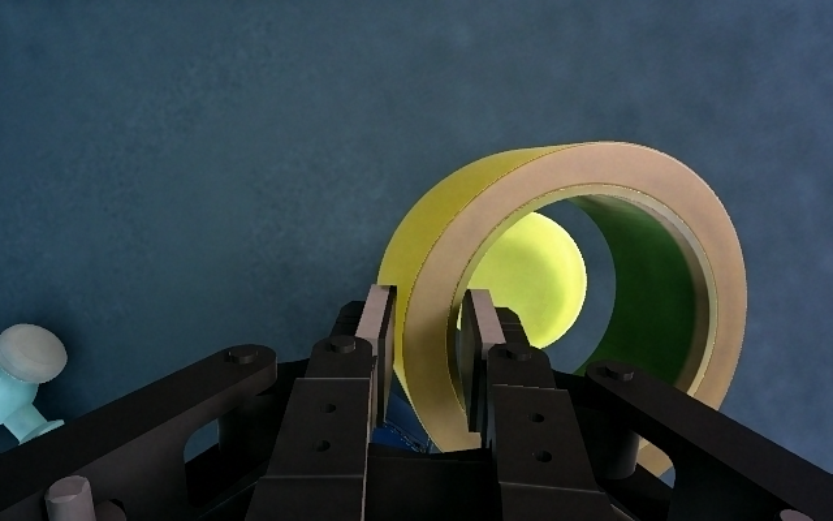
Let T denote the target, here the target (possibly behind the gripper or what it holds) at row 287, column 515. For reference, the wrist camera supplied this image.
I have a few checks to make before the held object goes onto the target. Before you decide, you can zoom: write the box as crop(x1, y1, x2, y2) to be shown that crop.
crop(340, 71, 790, 521)
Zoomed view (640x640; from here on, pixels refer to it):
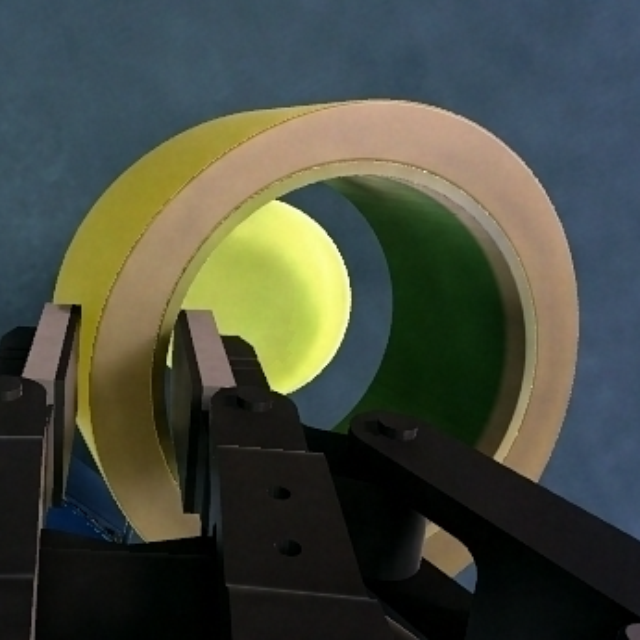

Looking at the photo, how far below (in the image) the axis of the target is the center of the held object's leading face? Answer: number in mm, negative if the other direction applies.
0.1

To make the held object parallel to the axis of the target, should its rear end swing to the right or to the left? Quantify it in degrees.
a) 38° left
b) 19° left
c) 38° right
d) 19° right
b

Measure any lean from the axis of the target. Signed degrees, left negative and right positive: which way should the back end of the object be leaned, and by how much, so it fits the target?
-19°

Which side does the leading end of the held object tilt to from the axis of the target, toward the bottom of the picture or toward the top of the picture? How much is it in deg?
Up, 6°

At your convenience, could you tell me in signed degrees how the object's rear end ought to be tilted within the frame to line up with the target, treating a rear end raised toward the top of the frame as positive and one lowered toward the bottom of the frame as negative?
+6°

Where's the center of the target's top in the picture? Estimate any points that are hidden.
(249, 307)

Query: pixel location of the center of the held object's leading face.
(256, 316)

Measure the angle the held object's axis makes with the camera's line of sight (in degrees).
25°

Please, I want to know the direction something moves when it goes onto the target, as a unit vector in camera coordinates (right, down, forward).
[0.12, -0.05, 0.99]

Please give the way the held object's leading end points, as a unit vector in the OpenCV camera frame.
[-0.21, -0.15, 0.97]

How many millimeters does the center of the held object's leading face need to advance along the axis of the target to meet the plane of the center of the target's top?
Unclear when looking along the axis: roughly 19 to 43 mm. A look from the side would help.

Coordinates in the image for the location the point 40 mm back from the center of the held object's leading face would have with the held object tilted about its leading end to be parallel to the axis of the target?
(269, 337)

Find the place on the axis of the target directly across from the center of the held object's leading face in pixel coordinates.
(254, 316)

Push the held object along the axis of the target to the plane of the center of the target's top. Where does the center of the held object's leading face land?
(251, 308)
